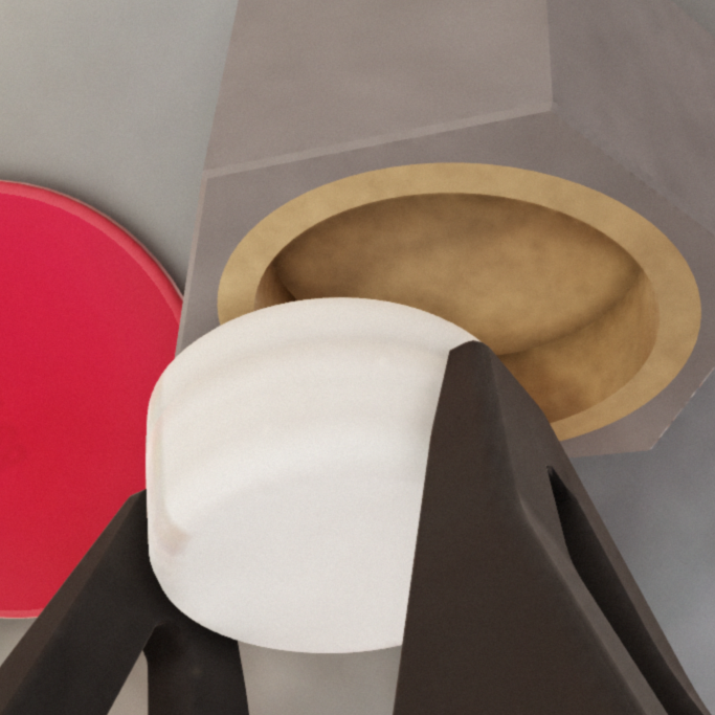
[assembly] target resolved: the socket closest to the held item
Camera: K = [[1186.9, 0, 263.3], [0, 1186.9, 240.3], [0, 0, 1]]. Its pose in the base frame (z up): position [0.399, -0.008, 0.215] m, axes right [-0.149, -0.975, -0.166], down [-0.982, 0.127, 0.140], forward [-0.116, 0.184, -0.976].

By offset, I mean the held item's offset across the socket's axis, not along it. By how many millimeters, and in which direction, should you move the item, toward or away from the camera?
6.3 mm toward the camera
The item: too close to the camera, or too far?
Too far
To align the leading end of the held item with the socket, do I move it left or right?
Right
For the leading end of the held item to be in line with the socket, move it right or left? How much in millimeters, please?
Right, 13.4 mm
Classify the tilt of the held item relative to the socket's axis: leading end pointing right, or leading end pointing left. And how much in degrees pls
Left, 8°
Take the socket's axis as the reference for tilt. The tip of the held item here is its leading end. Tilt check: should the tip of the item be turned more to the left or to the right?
right
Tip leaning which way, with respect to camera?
Away from the camera.
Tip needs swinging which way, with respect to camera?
Toward the camera.
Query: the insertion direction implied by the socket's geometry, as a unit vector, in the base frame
[0.65, -0.09, -0.76]
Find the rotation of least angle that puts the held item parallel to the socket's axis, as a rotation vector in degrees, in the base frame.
[-7, -3, -5]
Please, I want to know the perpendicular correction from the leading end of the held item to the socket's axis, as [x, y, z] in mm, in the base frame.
[2.1, -14.2, 3.5]
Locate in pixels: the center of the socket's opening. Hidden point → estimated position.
[451, 328]
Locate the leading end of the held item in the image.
[329, 414]
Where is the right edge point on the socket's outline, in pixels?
[655, 341]
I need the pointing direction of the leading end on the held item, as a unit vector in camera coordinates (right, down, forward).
[-0.02, -0.70, 0.72]
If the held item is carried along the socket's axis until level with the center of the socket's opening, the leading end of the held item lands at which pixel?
[335, 352]
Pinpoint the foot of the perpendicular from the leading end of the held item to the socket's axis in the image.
[450, 392]
